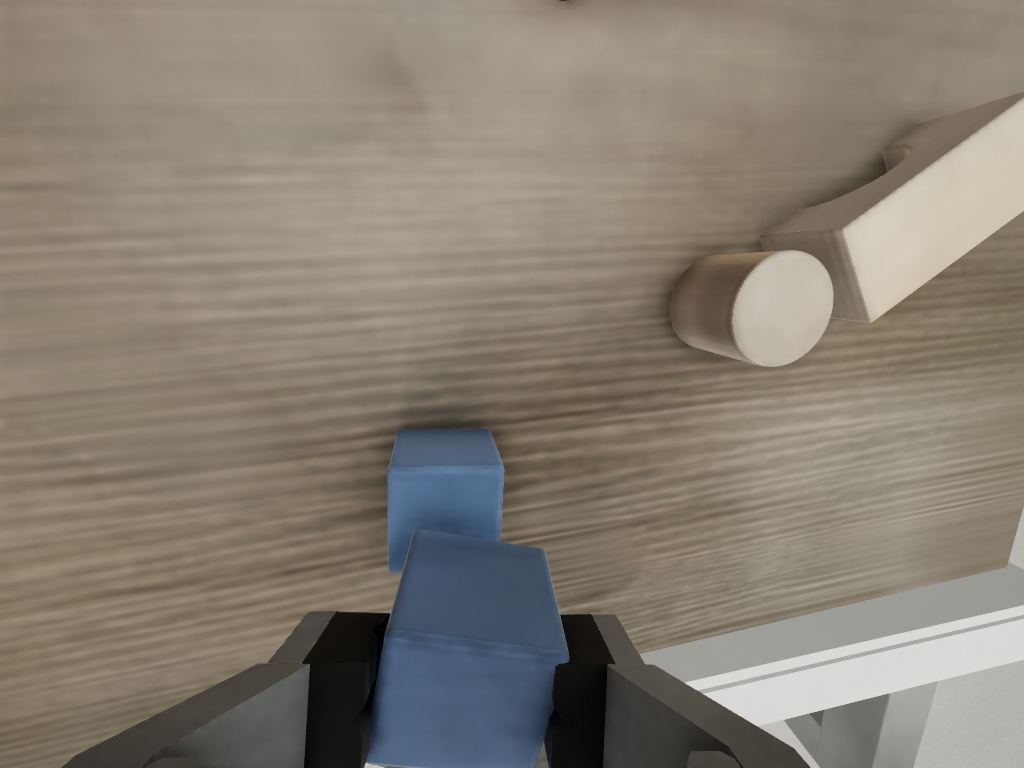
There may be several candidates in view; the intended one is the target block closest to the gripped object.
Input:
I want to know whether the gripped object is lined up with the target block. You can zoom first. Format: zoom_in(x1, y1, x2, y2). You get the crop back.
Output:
zoom_in(260, 368, 660, 768)
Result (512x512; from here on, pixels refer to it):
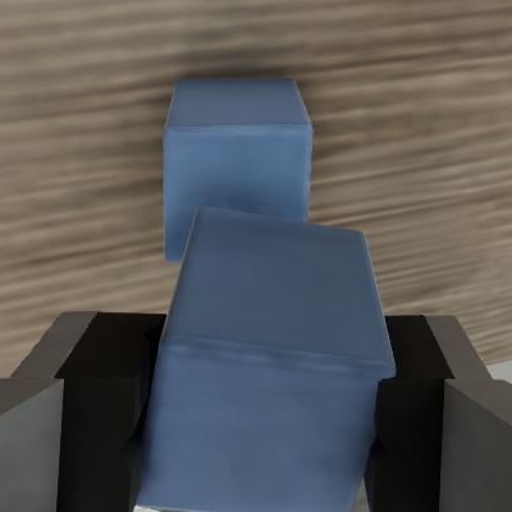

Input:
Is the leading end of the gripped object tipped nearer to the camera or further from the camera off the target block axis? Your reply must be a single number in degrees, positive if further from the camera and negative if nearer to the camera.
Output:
-0.5

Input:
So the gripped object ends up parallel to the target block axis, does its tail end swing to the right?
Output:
Yes

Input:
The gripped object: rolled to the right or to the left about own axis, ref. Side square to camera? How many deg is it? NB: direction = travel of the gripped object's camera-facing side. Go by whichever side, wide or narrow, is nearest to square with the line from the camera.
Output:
Right, 7.6°

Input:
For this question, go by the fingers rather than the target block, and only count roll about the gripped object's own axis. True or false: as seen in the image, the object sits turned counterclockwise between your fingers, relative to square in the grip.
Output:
False

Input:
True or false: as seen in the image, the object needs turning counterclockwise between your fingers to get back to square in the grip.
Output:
True

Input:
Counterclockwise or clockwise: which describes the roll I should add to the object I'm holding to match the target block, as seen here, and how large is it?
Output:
Counterclockwise, 8.9°.

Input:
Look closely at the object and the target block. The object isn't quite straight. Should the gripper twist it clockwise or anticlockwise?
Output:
anticlockwise

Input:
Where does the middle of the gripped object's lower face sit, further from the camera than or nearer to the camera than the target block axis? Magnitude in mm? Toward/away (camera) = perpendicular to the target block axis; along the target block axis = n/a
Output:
Further, 8.8 mm

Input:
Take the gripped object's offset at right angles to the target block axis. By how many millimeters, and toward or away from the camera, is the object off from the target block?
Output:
8.8 mm away from the camera.

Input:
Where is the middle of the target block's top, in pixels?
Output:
(238, 197)

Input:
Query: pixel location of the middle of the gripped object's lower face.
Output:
(267, 281)

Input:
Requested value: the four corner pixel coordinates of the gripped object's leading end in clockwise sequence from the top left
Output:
(196, 201), (366, 227), (331, 353), (173, 333)

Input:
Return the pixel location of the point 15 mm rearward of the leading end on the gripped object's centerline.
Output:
(262, 357)

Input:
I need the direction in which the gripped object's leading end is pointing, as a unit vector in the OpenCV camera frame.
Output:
[-0.05, -0.27, 0.96]

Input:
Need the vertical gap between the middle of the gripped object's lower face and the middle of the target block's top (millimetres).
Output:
13.4 mm

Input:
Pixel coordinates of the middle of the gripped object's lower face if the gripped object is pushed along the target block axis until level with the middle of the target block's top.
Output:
(262, 233)

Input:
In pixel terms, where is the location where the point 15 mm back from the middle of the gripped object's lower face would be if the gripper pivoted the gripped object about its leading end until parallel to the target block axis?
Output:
(275, 355)
